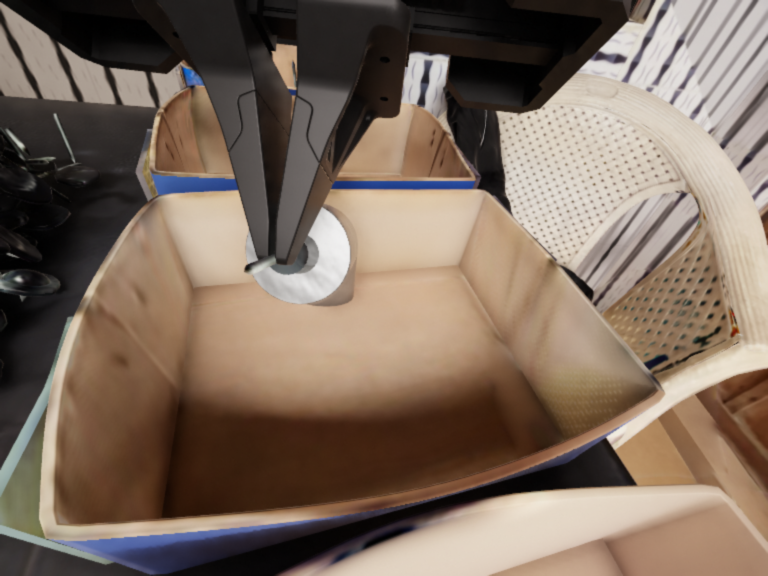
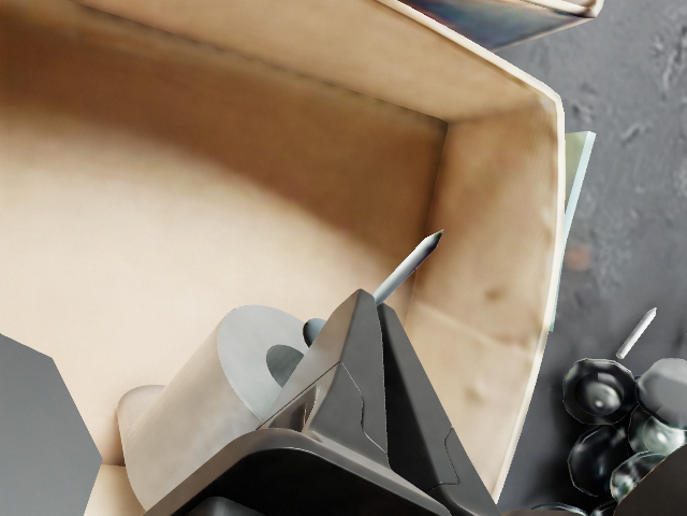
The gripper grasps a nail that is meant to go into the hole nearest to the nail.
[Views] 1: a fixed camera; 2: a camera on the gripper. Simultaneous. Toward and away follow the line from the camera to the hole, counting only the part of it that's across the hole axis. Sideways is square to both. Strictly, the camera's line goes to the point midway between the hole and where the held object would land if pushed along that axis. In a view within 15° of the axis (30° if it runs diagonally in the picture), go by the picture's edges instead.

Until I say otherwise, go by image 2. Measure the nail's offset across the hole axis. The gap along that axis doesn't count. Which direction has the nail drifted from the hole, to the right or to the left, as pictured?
It has drifted to the right.
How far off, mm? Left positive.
-2 mm
